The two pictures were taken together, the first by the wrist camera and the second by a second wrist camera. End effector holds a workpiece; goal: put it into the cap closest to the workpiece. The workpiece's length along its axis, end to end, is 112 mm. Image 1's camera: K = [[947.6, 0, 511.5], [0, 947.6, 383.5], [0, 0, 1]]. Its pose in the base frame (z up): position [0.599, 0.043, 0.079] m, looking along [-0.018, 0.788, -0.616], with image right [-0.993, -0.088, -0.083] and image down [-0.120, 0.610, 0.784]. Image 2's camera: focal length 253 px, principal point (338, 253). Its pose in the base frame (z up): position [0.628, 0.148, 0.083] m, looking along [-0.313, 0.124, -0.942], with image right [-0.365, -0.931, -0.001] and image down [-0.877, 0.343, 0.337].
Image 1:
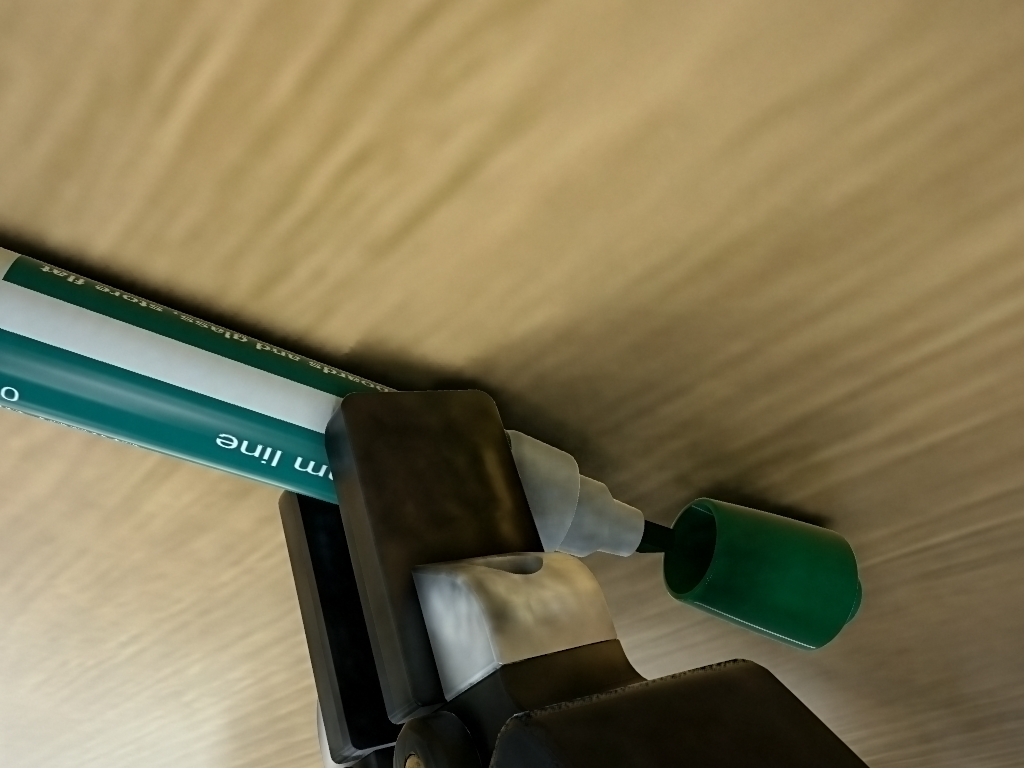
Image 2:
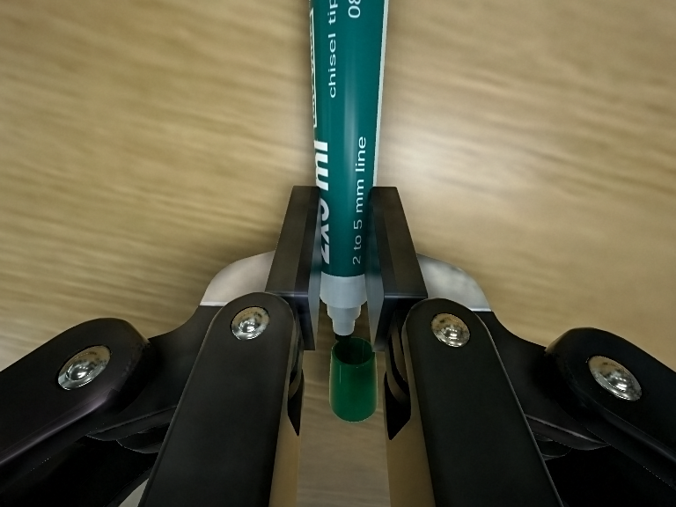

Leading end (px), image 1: (668, 542)
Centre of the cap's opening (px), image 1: (689, 548)
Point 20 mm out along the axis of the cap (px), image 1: (569, 509)
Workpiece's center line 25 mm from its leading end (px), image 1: (520, 493)
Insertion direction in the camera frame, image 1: [0.90, 0.33, 0.29]
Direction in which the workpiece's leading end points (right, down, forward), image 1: [0.89, 0.33, 0.32]
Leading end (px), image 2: (346, 343)
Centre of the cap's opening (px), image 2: (353, 350)
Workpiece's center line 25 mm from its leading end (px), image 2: (347, 280)
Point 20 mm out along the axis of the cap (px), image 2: (353, 300)
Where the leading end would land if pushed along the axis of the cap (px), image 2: (346, 347)
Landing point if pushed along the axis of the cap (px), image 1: (679, 546)
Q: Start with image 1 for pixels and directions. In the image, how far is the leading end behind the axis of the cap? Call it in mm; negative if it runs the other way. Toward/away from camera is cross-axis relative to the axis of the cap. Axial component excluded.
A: 3.0
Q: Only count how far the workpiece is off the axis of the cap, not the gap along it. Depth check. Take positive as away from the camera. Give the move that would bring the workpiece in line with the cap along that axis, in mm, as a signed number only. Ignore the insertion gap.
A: -3.0
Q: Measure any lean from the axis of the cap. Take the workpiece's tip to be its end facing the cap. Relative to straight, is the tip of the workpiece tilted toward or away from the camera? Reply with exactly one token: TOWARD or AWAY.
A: AWAY
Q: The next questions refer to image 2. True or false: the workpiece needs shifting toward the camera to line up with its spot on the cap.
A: True
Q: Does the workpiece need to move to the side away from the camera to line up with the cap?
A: No
